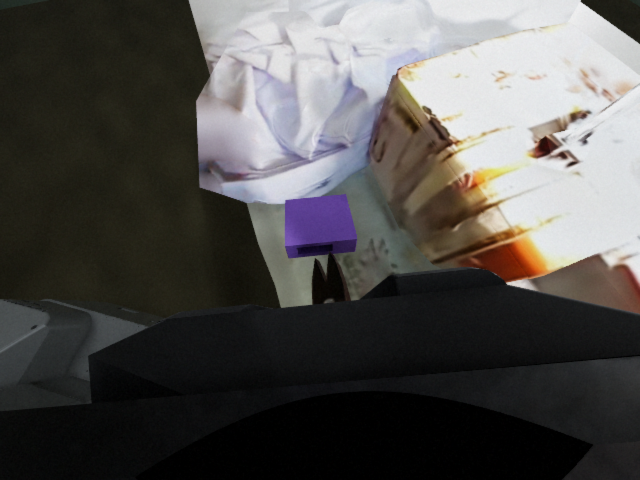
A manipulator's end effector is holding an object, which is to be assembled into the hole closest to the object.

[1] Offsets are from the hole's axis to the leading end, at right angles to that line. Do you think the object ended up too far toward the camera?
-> No
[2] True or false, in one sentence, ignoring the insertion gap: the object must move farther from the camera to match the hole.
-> False, it must not move farther from the camera.
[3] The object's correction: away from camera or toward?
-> Toward the camera.
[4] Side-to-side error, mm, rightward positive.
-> 5.6 mm
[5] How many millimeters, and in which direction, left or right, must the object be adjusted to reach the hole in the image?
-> 5.6 mm, left
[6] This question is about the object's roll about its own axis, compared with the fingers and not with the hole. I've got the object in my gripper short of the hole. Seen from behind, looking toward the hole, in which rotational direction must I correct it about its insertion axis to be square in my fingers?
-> Clockwise
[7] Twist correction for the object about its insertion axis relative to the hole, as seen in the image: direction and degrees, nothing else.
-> clockwise 30°
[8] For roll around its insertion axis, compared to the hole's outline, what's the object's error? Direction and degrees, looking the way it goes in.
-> Counterclockwise 30°
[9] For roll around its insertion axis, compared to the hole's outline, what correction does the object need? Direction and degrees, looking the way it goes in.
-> Clockwise 30°
